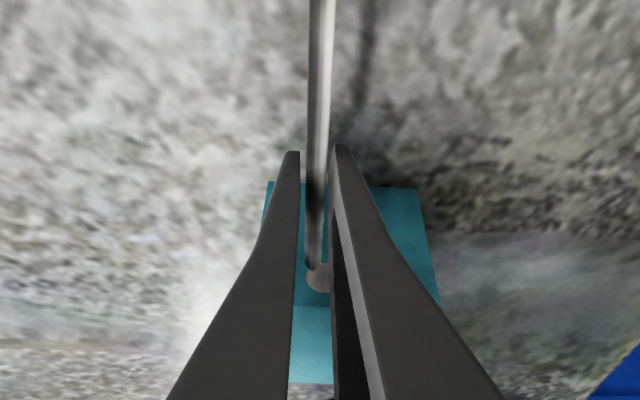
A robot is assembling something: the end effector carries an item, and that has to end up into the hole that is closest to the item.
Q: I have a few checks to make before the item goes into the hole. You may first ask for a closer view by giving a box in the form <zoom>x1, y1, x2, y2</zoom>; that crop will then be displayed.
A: <zoom>230, 190, 370, 330</zoom>
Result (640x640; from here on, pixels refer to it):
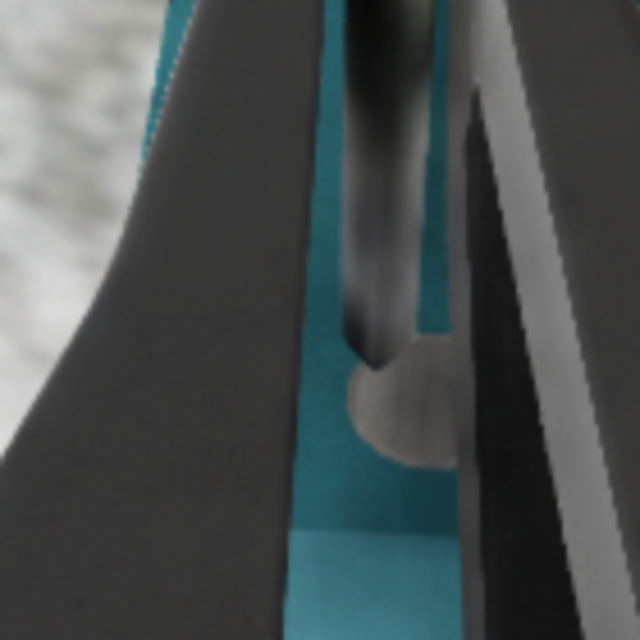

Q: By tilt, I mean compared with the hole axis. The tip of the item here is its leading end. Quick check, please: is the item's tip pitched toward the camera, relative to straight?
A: No

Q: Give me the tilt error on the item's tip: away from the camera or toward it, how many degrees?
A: Away from the camera, 7.4°

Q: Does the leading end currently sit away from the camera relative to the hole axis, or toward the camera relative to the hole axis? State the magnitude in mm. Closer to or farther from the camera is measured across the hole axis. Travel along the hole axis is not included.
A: Toward, 2 mm

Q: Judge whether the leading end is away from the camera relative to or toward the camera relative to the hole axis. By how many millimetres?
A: Toward, 2 mm
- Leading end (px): [376, 365]
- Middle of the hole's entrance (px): [431, 399]
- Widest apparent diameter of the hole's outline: 150 px
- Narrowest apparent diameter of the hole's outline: 118 px
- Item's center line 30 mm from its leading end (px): [387, 81]
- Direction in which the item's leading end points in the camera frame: [-0.03, 0.66, 0.75]
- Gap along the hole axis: 5 mm
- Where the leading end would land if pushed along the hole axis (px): [374, 413]
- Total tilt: 7.4 deg
